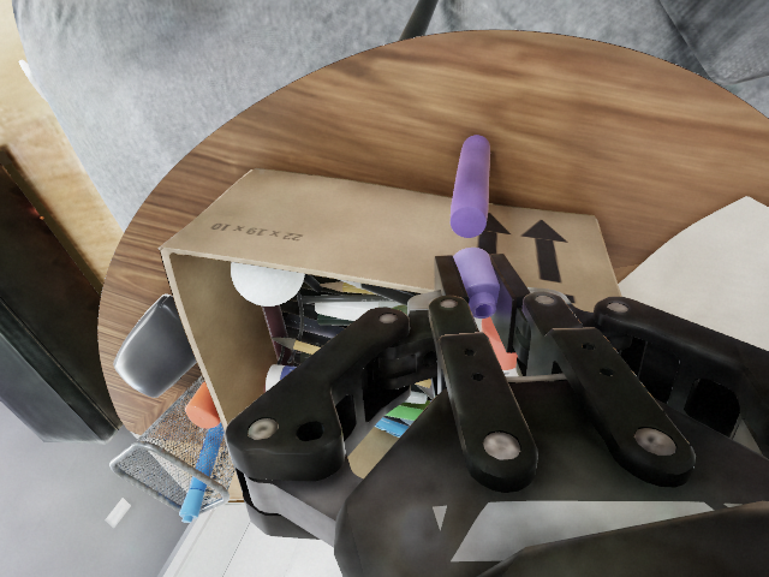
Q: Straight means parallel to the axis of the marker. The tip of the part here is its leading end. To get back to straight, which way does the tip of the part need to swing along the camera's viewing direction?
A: Away from the camera
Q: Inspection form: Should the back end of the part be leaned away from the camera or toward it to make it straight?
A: The back end should be leaned 6.6° toward the camera.
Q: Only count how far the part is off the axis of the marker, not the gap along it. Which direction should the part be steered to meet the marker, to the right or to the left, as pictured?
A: It should be steered to the left.
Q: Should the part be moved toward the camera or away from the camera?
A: toward the camera
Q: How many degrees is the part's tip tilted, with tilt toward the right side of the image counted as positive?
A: -14.5°
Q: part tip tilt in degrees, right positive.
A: -14.5
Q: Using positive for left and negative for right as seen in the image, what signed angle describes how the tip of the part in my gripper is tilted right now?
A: 14.5°
